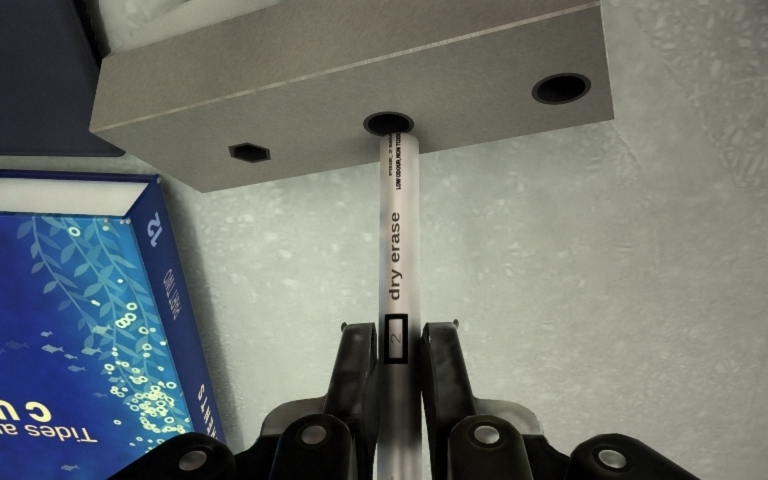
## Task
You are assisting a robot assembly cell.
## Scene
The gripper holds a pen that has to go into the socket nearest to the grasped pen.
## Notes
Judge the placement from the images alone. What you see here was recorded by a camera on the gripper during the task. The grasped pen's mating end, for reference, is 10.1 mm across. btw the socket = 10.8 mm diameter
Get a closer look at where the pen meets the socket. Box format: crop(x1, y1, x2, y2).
crop(320, 50, 520, 250)
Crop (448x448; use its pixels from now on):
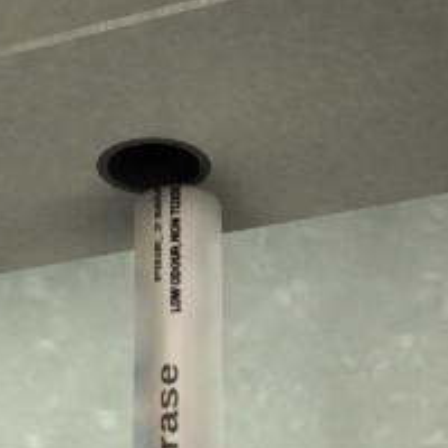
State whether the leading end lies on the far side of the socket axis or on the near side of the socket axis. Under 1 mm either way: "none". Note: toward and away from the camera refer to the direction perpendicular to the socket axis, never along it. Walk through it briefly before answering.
Leading end at [177, 201], socket at [153, 167]
Gap along the axis ≈ 2.0 mm
Pushed straight in, it lands at [178, 186]
Its miss has a component of 18.9 px to the far side
Scale that way ≈ 4.2 px/mm
Offset = 18.9 / 4.2 = 4.5 mm
=> Far side
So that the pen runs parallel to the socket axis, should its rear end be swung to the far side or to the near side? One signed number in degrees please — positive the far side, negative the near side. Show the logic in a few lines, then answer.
If it were straight, the pen would be seen about 62° from end-on
It's seen about 63° from end-on
Its rear end leans 63 - 62 = 1° to the far side, so its leading end points to the near side
=> -1
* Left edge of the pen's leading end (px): [135, 201]
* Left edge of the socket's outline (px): [106, 167]
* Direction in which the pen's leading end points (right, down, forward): [0.01, -0.95, 0.30]
